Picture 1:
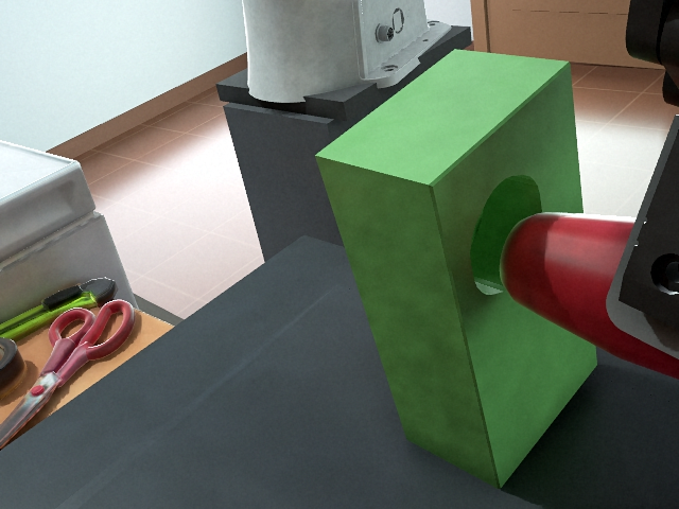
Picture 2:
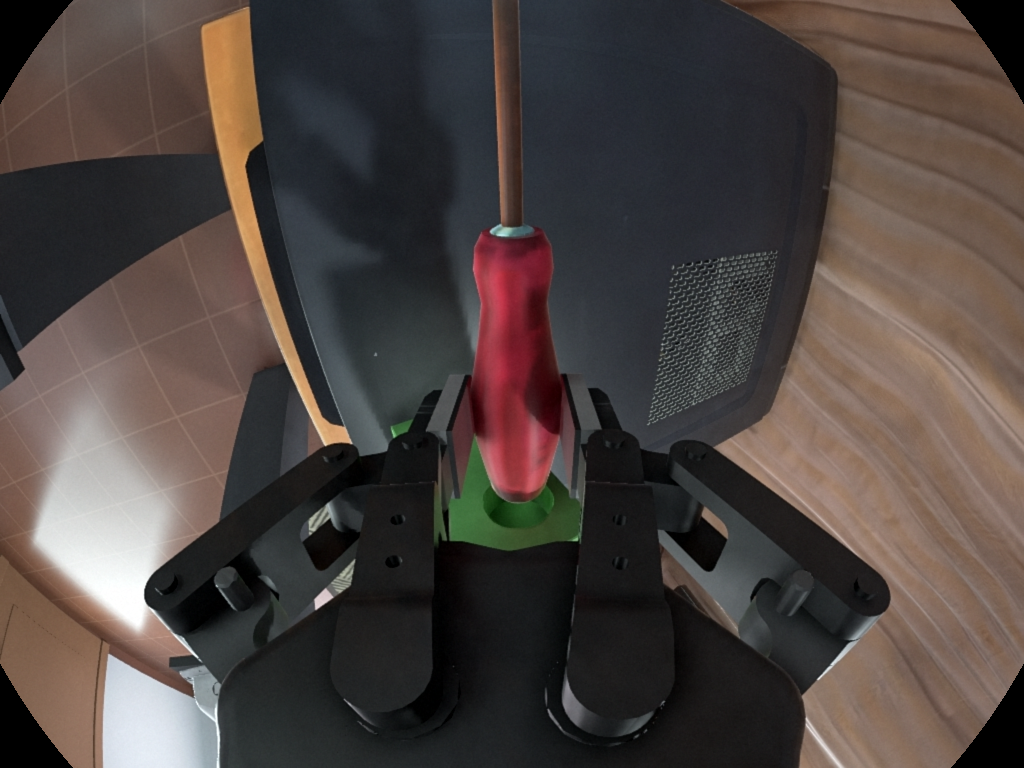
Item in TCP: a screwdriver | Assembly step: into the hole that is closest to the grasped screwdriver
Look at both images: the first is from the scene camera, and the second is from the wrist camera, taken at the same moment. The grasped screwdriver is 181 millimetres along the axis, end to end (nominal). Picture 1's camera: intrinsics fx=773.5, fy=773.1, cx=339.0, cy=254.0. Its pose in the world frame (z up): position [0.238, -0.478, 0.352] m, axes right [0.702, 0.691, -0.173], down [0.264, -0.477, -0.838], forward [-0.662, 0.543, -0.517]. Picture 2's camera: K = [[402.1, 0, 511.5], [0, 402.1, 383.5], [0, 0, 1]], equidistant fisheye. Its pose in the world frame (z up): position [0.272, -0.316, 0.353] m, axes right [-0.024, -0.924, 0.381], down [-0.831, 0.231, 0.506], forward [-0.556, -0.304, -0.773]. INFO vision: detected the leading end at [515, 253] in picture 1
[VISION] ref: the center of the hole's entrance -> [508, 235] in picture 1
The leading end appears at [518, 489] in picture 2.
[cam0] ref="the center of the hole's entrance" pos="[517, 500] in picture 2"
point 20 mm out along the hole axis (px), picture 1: [589, 259]
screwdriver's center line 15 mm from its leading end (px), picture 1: [576, 270]
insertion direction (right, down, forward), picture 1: [-0.70, -0.26, 0.66]
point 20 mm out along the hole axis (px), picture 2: [516, 464]
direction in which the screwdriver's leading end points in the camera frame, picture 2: [0.03, 0.82, 0.57]
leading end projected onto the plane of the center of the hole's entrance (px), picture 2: [518, 493]
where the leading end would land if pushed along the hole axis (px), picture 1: [504, 249]
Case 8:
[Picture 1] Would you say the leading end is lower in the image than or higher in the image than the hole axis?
lower
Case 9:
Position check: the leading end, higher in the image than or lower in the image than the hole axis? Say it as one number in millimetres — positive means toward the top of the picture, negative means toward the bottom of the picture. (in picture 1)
-3.3
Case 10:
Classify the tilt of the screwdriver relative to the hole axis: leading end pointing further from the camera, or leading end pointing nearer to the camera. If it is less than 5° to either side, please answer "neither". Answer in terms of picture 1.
neither
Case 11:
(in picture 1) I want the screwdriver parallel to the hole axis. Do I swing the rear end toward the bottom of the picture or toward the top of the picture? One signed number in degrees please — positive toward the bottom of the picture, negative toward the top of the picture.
1.0
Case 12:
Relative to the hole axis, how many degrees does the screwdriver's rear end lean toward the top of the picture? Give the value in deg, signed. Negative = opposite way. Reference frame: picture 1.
1.0
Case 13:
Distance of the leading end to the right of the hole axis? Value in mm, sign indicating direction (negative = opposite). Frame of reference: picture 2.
0.5
